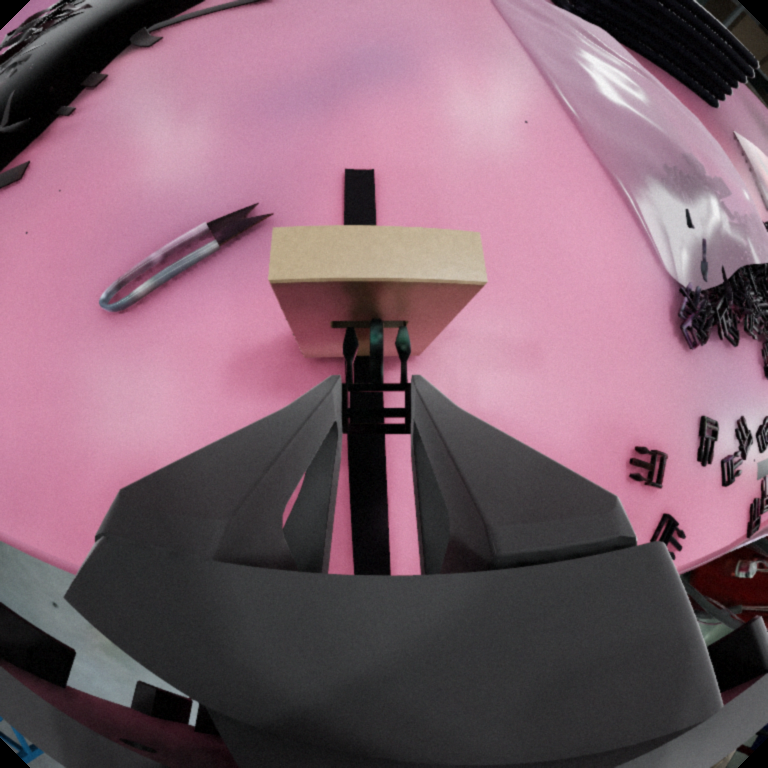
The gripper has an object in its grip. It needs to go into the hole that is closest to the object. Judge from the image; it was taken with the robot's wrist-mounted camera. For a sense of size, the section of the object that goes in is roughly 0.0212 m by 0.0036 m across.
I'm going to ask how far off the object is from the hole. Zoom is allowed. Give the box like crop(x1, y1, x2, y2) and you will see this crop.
crop(280, 290, 460, 470)
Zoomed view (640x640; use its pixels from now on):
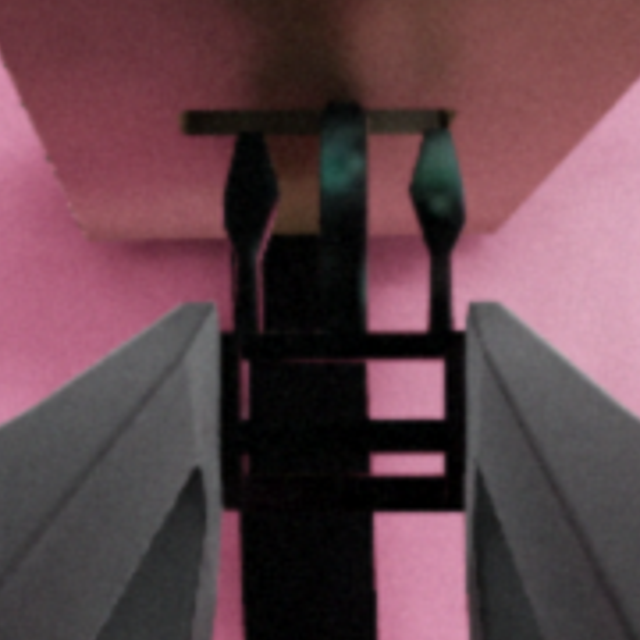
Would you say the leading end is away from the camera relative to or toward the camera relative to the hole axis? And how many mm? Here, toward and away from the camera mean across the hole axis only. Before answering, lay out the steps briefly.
Leading end at (344, 105), hole at (317, 122)
Gap along the axis ≈ 0.2 mm
Pushed straight in, it lands at (344, 103)
Its miss has a component of 17.7 px toward the camera
Scale that way ≈ 3.42 px/mm
Offset = 17.7 / 3.42 = 5.2 mm
Answer: Toward, 5.2 mm
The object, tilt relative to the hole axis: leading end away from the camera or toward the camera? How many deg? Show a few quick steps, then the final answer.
If it were straight, the object would be seen about 72° from end-on
It's seen about 75° from end-on
Its tail end leans 75 - 72 = 3° away from the camera, so its leading end points toward the camera
Answer: Toward, 3 degrees
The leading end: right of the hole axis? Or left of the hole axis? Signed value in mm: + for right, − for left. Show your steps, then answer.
Leading end at (344, 105), hole at (317, 122)
Gap along the axis ≈ 0.2 mm
Pushed straight in, it lands at (344, 103)
Its miss has a component of 27.8 px right
Scale that way ≈ 11.04 px/mm
Offset = 27.8 / 11.04 = 2.5 mm
Answer: 2.5
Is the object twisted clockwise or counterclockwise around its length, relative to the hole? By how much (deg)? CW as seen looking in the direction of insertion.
Counterclockwise, 9 degrees
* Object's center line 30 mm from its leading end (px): (343, 446)
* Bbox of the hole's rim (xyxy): [178, 108, 460, 136]
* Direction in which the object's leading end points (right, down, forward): [0.00, -1.00, 0.08]
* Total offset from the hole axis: 5.8 mm
